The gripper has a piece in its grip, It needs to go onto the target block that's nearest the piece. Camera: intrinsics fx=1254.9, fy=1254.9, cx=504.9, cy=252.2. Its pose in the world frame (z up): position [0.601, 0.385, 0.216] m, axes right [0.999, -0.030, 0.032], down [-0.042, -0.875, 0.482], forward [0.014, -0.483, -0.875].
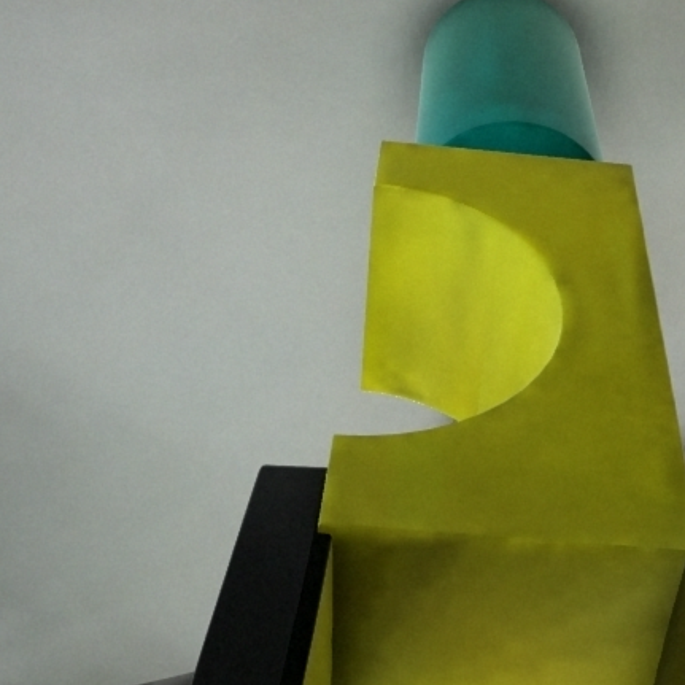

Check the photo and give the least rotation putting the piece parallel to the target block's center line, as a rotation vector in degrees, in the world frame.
[-5, 2, 0]
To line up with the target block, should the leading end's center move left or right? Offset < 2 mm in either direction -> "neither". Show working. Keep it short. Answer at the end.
Leading end at (494,255), target block at (511,217)
Gap along the axis ≈ 21.1 mm
Pushed straight on, it lands at (490,181)
Its miss has a component of 18.0 px left
Scale that way ≈ 7.28 px/mm
Offset = 18.0 / 7.28 = 2.5 mm
Final answer: right
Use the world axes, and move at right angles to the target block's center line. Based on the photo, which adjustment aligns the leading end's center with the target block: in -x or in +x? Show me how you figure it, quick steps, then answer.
Move right ≈ 2.5 mm, along [1.00, 0.03, 0.00]
Move away from the camera ≈ 5.8 mm, along [0.03, -1.00, 0.00]
x: 2.5 × 1.0 + 5.8 × 0.03 = 2.7 mm
Final answer: +x
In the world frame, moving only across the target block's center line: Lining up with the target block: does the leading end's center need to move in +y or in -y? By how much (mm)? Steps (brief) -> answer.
Move right ≈ 2.5 mm, along [1.00, 0.03, 0.00]
Move away from the camera ≈ 5.8 mm, along [0.03, -1.00, 0.00]
y: 2.5 × 0.03 + 5.8 × -1.0 = -5.7 mm
Final answer: -y, 5.7 mm
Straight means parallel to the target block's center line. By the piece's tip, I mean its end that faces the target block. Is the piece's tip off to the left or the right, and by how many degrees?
The right, 2°
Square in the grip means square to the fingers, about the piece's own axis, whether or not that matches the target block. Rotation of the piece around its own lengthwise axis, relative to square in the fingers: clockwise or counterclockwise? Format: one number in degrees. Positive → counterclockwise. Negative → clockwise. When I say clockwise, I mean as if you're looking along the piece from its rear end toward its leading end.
-1
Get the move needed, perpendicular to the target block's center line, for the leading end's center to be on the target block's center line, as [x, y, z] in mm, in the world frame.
[2.6, -5.7, 0.0]
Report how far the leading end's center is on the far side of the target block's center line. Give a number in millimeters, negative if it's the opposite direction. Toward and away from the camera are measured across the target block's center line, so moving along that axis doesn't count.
-5.8
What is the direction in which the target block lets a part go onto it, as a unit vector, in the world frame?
[0.00, 0.00, -1.00]
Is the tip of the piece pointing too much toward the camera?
Yes
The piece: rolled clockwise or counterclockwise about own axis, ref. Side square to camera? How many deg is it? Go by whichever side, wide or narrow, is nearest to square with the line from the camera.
clockwise, 6°
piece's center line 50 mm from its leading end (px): (492,569)
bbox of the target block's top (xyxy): [408, 122, 613, 305]
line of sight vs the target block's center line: 27°
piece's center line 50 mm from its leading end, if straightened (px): (508,535)
